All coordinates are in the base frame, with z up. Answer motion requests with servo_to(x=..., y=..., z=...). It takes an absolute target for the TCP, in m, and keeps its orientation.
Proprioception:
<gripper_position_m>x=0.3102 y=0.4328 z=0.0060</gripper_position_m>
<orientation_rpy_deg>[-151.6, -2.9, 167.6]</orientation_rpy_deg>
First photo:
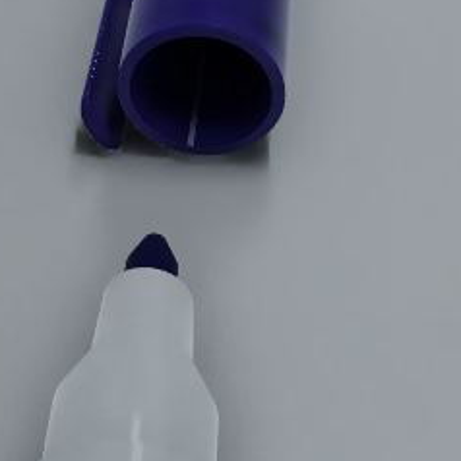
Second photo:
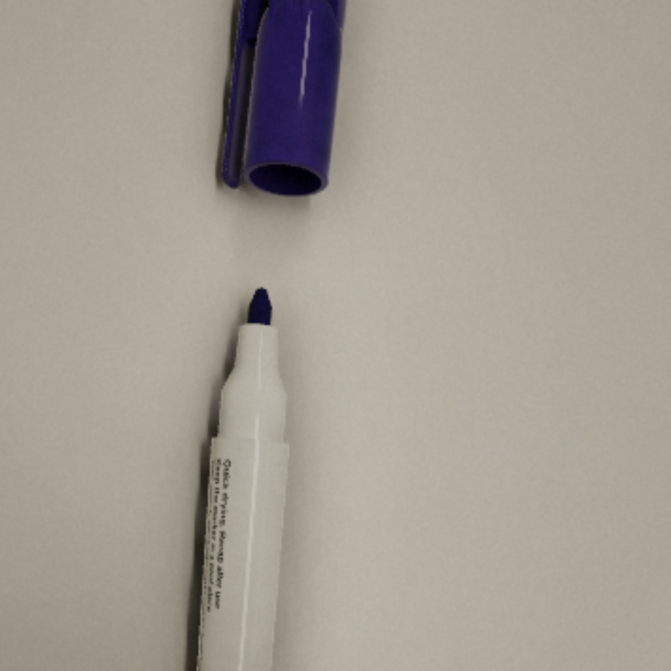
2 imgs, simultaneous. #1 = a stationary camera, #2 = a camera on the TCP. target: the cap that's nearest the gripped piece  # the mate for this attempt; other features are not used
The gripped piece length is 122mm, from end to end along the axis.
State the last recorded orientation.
[-151.6, -2.9, 167.6]
